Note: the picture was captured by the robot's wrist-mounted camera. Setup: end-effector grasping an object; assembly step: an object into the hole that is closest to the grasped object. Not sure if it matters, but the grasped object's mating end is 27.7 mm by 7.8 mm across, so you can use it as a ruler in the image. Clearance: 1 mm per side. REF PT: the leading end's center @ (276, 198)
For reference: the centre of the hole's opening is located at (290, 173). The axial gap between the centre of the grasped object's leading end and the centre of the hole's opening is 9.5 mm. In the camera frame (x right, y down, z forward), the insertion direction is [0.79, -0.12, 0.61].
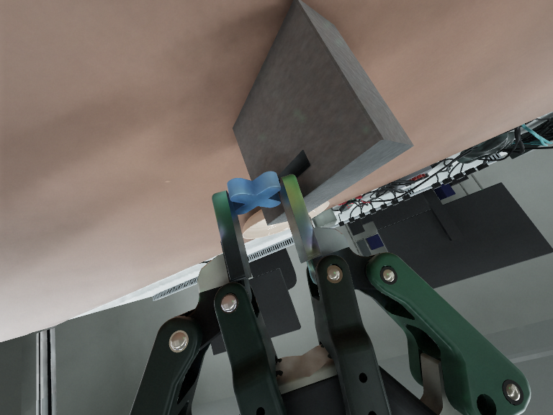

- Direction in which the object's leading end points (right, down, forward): [0.68, 0.09, 0.73]
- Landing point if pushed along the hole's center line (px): (289, 197)
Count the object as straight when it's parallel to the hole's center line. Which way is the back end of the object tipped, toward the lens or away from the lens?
Toward the lens
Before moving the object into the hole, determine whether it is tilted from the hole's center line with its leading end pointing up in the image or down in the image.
Down
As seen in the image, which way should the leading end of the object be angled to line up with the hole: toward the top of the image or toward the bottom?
top
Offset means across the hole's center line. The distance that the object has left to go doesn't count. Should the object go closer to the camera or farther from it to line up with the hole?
Closer
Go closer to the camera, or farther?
Closer.
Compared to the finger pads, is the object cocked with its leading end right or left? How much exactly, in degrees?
Right, 45°
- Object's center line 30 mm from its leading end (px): (229, 190)
